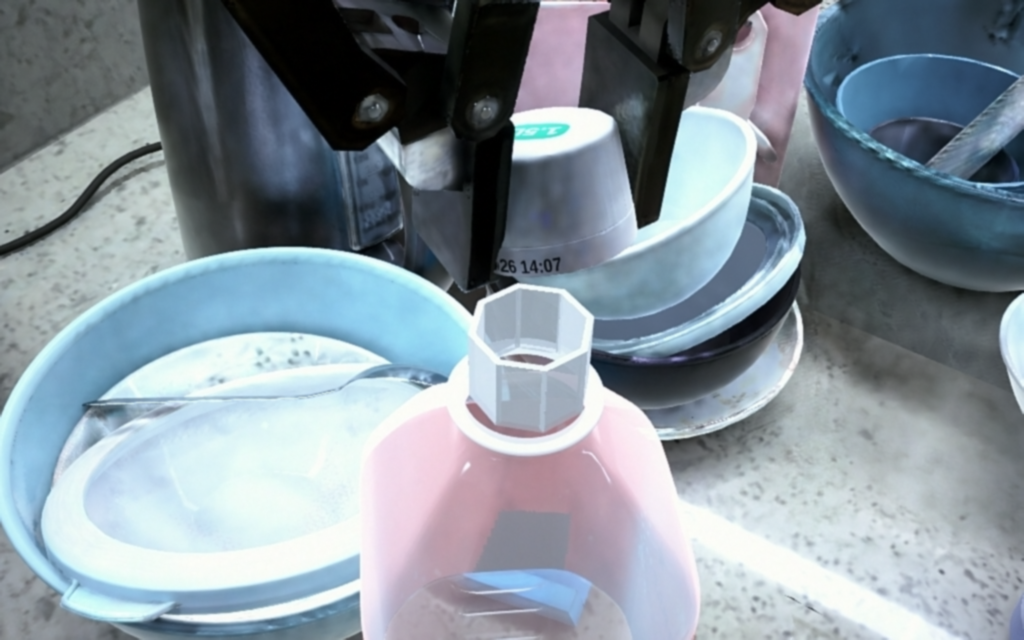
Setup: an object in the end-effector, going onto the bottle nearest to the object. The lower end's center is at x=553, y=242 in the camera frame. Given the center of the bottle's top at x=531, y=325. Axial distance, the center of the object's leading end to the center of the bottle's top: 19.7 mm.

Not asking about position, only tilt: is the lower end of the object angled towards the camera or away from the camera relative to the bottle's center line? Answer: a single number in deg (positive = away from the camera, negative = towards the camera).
-17
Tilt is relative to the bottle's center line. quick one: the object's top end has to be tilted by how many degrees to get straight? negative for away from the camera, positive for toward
+17°
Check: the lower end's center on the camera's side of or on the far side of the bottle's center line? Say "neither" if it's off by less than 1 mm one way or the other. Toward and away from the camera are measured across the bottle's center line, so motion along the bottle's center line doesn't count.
far side
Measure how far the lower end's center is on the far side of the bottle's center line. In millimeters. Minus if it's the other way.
2.3
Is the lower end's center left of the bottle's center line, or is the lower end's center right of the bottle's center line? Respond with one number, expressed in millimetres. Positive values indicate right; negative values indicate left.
3.6
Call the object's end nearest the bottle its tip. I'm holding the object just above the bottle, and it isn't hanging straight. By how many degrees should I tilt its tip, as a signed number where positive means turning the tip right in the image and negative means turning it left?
-11°
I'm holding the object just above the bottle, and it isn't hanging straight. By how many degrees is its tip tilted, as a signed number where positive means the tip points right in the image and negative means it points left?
11°
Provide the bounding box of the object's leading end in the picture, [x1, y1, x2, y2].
[471, 210, 637, 278]
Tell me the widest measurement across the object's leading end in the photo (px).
168 px
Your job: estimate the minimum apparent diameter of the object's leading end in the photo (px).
62 px
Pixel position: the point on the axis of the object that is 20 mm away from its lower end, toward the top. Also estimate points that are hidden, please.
x=537, y=141
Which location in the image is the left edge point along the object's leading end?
x=471, y=253
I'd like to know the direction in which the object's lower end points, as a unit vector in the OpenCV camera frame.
[0.16, 0.89, 0.44]
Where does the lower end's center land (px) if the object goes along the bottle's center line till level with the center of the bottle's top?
x=549, y=318
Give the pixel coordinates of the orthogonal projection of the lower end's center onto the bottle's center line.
x=534, y=249
